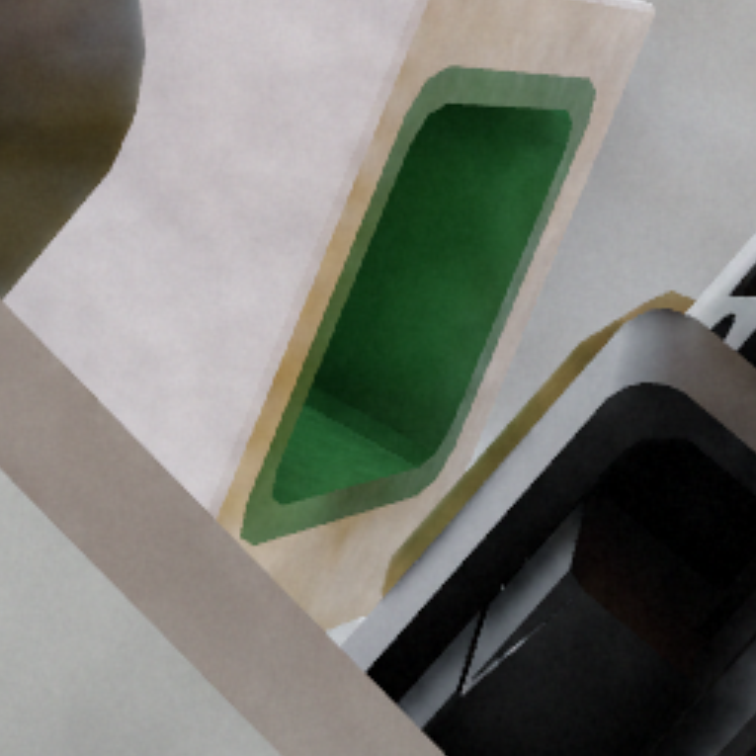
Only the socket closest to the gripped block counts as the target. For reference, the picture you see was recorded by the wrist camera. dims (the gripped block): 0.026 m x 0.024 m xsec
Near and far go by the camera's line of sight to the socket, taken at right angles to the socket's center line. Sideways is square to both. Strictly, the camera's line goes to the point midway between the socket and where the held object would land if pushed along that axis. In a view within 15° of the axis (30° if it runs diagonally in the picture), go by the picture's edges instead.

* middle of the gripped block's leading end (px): (522, 424)
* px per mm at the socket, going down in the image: 14.9

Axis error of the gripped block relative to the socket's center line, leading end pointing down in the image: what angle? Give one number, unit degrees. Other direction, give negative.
-16

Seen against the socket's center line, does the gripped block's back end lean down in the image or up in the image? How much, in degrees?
down, 16°
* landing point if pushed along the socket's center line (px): (441, 380)
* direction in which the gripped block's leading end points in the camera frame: [-0.73, -0.66, 0.19]
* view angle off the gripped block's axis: 86°
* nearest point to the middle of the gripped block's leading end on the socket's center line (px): (517, 341)
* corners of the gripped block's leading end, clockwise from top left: (595, 320), (670, 275), (460, 513), (356, 591)

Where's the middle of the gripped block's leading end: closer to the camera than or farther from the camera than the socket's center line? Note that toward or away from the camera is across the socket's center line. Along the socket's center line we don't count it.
farther
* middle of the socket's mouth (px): (432, 296)
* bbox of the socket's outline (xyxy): [259, 102, 581, 511]

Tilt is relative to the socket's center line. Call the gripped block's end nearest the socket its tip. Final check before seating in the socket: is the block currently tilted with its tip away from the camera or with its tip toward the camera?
It is tilted with its tip 13° toward the camera.

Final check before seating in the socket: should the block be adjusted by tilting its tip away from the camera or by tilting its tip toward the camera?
It should be adjusted by tilting its tip 13° away from the camera.
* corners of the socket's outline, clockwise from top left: (427, 102), (581, 110), (436, 462), (259, 511)

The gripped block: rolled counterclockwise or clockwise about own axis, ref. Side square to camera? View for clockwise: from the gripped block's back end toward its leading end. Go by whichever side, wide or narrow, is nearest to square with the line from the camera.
counterclockwise
